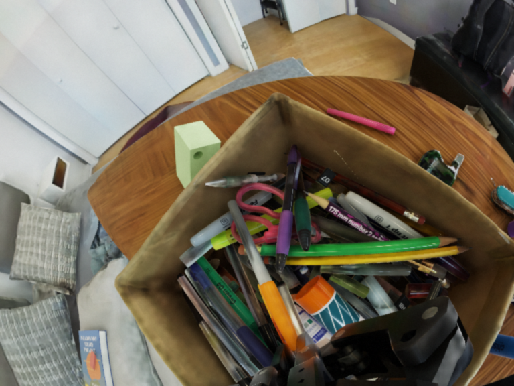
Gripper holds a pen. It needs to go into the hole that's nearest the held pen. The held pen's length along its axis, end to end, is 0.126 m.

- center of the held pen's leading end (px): x=231, y=202
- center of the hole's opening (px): x=198, y=155
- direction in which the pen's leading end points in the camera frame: [-0.37, -0.74, 0.56]
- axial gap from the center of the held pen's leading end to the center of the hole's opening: 66 mm
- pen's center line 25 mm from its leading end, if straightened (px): x=247, y=224
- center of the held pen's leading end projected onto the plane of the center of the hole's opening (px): x=198, y=157

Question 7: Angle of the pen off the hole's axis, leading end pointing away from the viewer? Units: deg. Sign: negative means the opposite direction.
+5

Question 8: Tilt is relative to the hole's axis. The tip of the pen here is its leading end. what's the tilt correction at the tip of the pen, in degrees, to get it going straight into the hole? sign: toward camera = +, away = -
+5°

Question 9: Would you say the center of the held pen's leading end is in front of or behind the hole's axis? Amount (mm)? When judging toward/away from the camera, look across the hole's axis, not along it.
3 mm behind

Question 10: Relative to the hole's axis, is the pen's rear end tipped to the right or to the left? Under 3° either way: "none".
left

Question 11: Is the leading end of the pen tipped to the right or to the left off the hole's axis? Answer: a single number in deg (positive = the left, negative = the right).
-12
